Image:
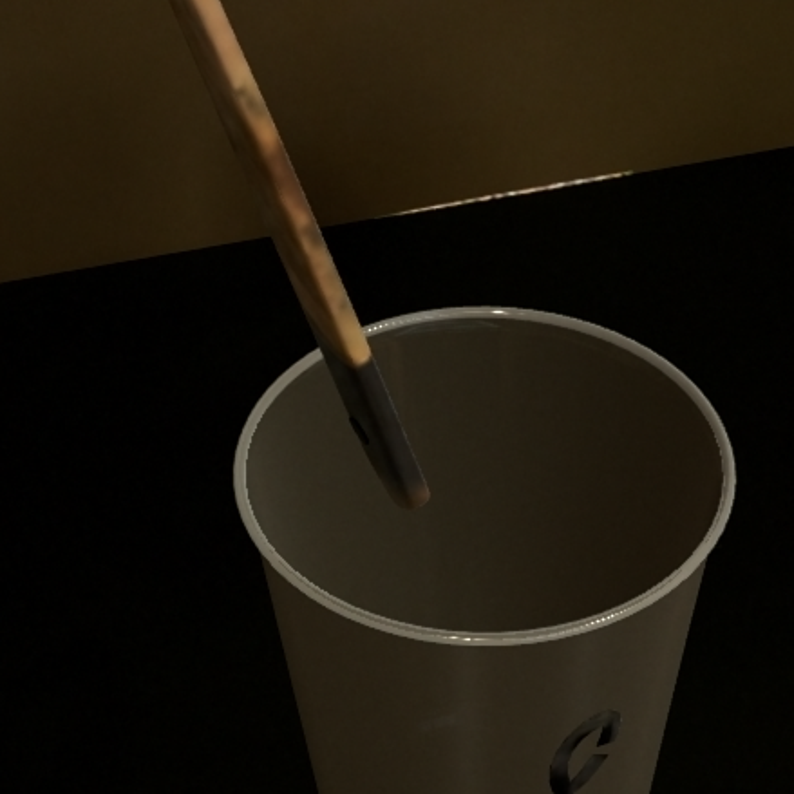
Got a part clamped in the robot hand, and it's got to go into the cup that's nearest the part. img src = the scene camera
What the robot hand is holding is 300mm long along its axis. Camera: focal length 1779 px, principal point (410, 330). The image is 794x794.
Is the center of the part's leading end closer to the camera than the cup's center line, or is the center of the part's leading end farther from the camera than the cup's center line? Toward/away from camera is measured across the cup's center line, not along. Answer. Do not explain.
Closer
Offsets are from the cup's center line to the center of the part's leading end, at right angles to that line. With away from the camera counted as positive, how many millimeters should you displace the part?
12.3 mm
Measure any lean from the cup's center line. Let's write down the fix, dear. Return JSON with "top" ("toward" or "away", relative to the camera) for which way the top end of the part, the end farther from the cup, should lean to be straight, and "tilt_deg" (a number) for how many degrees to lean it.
{"top": "away", "tilt_deg": 9}
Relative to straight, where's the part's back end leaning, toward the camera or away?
It's leaning toward the camera.
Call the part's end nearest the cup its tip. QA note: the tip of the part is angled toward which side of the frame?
Right
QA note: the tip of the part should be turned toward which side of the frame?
Left
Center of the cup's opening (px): (483, 454)
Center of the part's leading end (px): (407, 494)
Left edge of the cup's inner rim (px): (244, 456)
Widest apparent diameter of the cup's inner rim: 478 px
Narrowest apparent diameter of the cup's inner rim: 318 px
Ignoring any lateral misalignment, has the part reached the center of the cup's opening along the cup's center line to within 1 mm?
Yes
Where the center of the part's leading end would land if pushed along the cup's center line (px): (407, 497)
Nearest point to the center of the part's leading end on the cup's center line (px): (483, 450)
